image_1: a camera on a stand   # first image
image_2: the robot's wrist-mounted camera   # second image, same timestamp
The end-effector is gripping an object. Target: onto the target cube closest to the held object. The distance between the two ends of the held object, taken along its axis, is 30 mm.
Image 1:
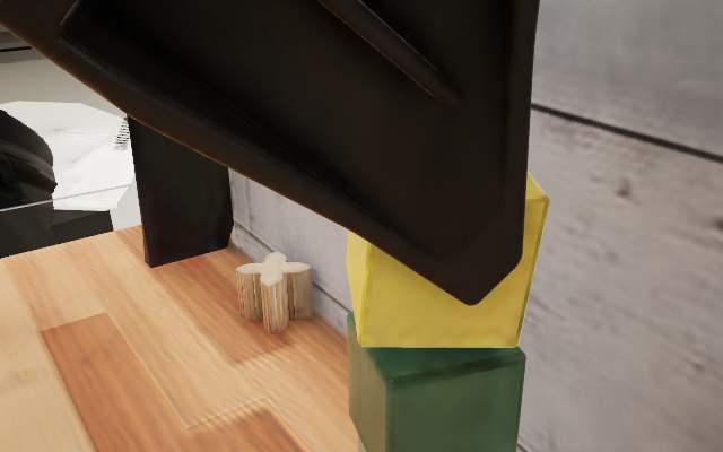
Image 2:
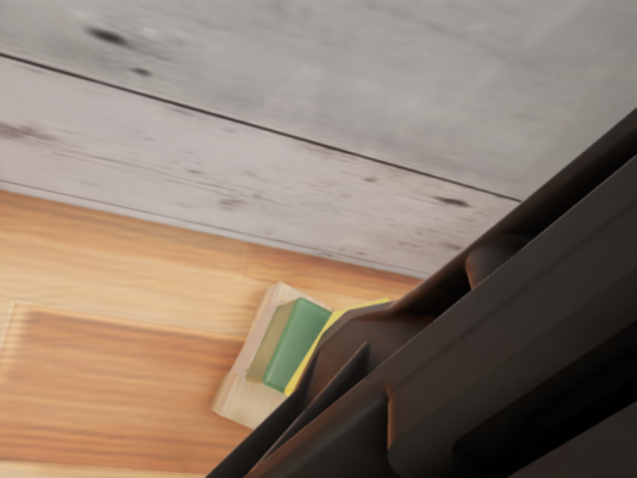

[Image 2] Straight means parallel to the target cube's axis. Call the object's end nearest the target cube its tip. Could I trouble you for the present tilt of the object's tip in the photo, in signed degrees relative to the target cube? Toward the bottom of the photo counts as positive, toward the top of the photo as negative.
+3°
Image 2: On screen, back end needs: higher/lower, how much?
Lower, 3°
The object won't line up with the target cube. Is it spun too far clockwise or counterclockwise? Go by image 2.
It's spun 12° too far clockwise.
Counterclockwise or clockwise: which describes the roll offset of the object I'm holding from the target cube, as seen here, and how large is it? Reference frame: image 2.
Clockwise, 12°.
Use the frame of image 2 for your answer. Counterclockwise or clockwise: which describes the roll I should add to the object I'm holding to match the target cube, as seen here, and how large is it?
Counterclockwise, 12°.
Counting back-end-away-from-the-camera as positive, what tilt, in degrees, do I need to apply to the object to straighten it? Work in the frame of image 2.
-6 degrees
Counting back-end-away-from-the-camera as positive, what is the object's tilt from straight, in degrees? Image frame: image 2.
6 degrees
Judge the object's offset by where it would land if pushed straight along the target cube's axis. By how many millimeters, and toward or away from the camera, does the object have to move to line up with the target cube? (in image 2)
4.1 mm toward the camera.
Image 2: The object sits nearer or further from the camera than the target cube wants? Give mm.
Further, 4.1 mm.
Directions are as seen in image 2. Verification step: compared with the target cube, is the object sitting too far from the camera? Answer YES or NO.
YES
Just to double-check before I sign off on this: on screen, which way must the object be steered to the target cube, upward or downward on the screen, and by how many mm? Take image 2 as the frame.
Upward, 6.0 mm
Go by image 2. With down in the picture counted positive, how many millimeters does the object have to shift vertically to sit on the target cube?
-6.0 mm
